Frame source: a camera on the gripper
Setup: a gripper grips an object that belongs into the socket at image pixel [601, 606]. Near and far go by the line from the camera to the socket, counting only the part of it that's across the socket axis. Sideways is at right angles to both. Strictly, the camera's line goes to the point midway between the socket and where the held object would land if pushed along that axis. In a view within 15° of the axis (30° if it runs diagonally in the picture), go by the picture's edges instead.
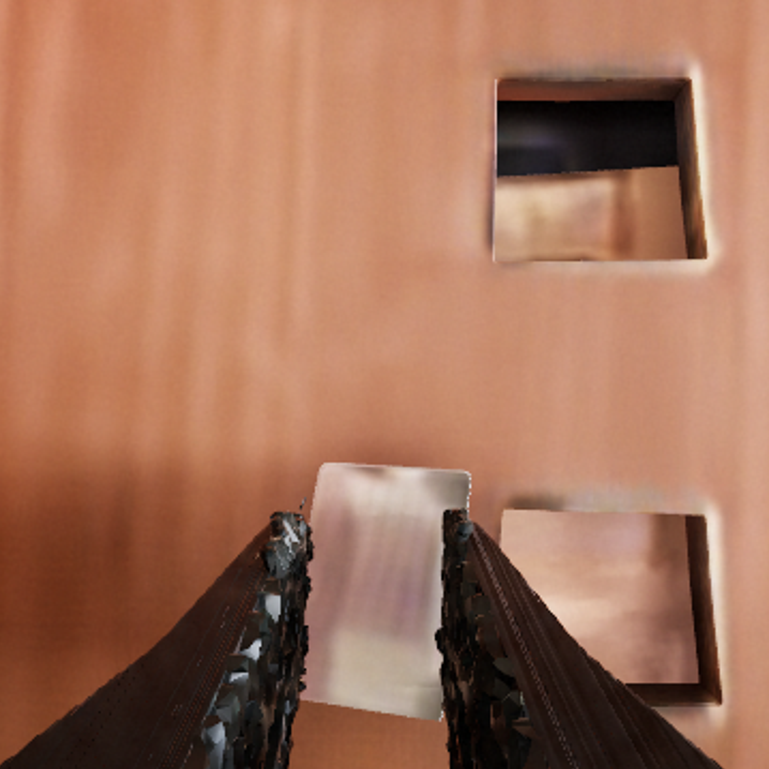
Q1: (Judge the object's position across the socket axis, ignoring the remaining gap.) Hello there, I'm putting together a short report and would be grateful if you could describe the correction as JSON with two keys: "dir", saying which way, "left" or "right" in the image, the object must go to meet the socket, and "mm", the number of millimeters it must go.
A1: {"dir": "right", "mm": 28.9}
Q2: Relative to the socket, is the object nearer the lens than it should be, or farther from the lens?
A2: Nearer
